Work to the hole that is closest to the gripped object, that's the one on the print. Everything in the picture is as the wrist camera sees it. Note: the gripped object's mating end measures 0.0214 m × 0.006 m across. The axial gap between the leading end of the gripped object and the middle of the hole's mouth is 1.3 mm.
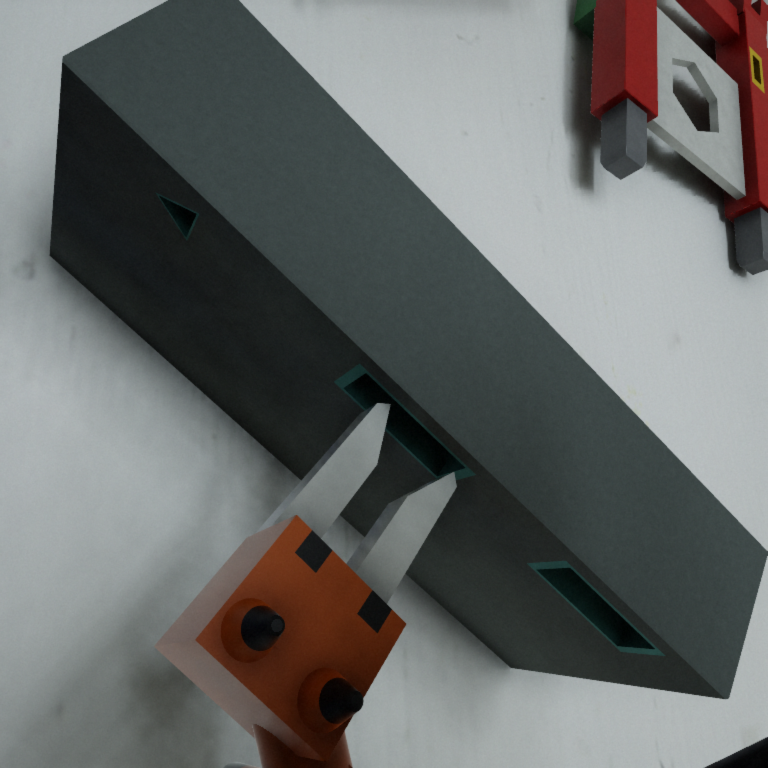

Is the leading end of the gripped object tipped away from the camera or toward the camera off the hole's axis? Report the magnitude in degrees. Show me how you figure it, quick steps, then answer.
If it were straight, the gripped object would be seen about 62° from end-on
It's seen about 54° from end-on
Its rear end leans 62 - 54 = 8° toward the camera, so its leading end points away from the camera
Answer: away, 8 deg

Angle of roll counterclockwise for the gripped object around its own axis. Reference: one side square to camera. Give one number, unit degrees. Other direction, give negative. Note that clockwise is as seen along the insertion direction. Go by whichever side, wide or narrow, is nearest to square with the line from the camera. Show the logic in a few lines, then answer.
Across its leading end, its midline runs from (376, 403) to (449, 481)
Square to the camera, that would run from (369, 410) to (457, 475)
So it's rolled about 17° clockwise
Answer: -17

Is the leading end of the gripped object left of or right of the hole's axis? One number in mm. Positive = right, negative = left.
3.1

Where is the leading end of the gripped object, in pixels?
(413, 442)

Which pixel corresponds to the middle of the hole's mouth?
(403, 427)

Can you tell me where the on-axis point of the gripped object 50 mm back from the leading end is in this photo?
(236, 686)

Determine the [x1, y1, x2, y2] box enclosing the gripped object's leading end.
[367, 397, 459, 485]

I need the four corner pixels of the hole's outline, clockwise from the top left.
(343, 388), (366, 372), (465, 468), (437, 476)

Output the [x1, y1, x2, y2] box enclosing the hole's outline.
[343, 372, 465, 476]

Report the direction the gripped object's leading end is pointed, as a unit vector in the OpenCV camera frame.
[0.50, -0.59, 0.63]

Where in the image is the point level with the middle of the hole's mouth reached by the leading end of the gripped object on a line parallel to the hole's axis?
(416, 437)

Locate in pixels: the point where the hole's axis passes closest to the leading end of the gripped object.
(399, 432)

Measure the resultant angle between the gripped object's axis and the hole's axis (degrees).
8 deg

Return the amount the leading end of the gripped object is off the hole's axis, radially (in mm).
3.1 mm
